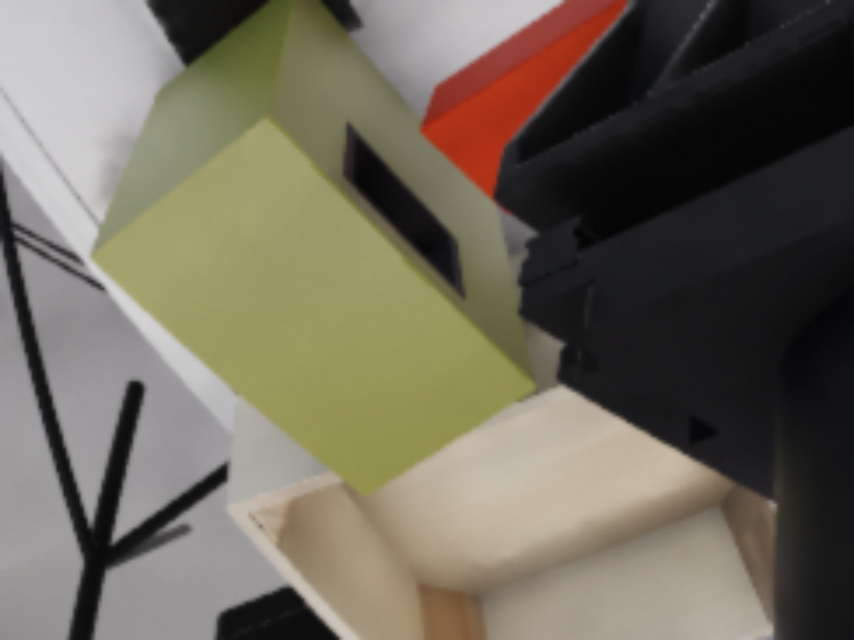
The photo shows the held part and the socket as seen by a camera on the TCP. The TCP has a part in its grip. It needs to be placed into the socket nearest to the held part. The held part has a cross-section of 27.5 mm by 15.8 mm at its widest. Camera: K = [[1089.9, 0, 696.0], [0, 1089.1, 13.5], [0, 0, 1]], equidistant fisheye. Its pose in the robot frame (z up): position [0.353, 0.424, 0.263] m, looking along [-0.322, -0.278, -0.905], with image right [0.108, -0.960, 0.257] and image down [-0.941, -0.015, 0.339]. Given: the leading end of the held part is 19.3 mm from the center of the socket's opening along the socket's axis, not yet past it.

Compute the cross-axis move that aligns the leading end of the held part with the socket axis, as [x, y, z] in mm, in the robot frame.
[-1.2, -1.0, 1.2]
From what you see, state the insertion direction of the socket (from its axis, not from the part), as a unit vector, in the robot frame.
[-0.63, 0.78, 0.00]
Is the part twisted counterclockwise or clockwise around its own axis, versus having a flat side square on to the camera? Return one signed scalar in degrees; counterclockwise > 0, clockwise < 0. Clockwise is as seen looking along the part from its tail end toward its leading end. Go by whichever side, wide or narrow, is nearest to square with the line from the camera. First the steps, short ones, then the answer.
Across its leading end, its midline runs from (425,108) to (514,193)
Square to the camera, that would run from (436,95) to (505,207)
So it's rolled about 26° counterclockwise
=> 26
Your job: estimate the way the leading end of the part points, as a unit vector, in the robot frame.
[-0.66, 0.68, -0.32]
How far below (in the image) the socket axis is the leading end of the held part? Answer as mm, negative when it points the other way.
-1.9
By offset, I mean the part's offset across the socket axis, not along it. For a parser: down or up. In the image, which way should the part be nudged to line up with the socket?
down
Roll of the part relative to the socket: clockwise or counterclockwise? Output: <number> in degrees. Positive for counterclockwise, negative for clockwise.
0
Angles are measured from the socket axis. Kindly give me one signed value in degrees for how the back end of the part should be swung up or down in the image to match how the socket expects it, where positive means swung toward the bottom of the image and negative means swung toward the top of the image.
-3°
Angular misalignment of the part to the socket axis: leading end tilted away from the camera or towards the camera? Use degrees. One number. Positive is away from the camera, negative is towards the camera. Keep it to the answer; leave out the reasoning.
19
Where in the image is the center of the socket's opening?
(404,210)
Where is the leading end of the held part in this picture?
(470,151)
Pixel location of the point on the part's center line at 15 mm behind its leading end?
(523,118)
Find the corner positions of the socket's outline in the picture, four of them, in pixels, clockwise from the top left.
(355,134), (449,234), (456,287), (353,181)
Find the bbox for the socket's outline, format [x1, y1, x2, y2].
[353, 134, 456, 287]
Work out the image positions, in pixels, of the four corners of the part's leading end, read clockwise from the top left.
(433,85), (519,169), (508,217), (417,131)
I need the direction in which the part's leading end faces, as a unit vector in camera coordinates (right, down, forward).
[-0.81, 0.50, 0.31]
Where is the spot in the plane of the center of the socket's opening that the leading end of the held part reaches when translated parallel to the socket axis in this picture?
(399,202)
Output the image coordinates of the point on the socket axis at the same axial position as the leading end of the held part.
(475,159)
